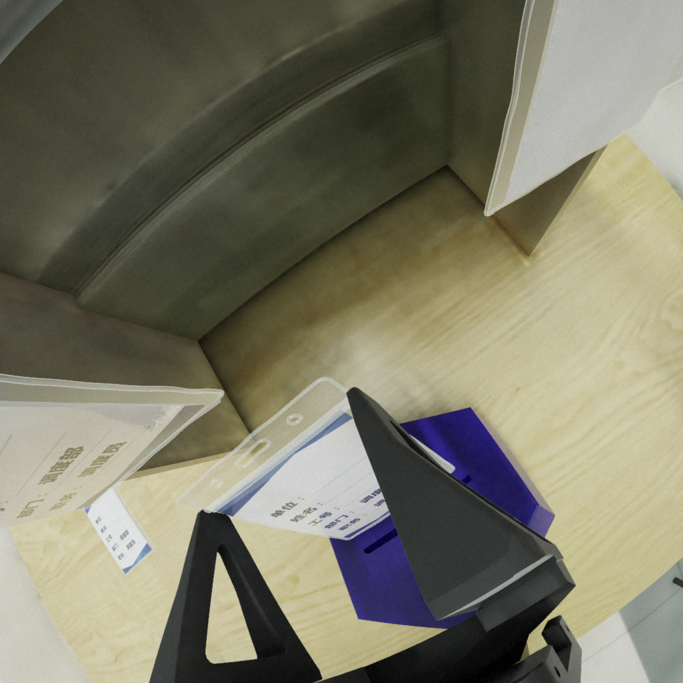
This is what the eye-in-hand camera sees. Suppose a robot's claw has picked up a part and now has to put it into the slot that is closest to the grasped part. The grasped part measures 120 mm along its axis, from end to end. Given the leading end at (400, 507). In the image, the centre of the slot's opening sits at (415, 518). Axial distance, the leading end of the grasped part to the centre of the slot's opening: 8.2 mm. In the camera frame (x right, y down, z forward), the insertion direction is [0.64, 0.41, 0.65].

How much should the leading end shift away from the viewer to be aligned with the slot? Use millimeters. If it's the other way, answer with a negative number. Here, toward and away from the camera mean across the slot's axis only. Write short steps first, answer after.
Leading end at (400, 507), slot at (415, 518)
Gap along the axis ≈ 8.2 mm
Pushed straight in, it lands at (408, 509)
Its miss has a component of 9.3 px away from the viewer
Scale that way ≈ 1.48 px/mm
Offset = 9.3 / 1.48 = 6.3 mm
Answer: -6.3

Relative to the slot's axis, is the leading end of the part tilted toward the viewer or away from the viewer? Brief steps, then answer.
Leading end at (400, 507)
50 mm back along its center line: (353, 491)
If it were straight, that would be at (342, 489)
The difference has a component of 10.5 px toward the viewer
At about 1.64 px/mm, that's 10.5 / 1.64 = 6.4 mm
Its back end leans asin(6.4 / 50) = 7° that way, so its leading end points away from the viewer
Answer: Away
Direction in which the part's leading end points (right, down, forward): [0.54, 0.42, 0.73]
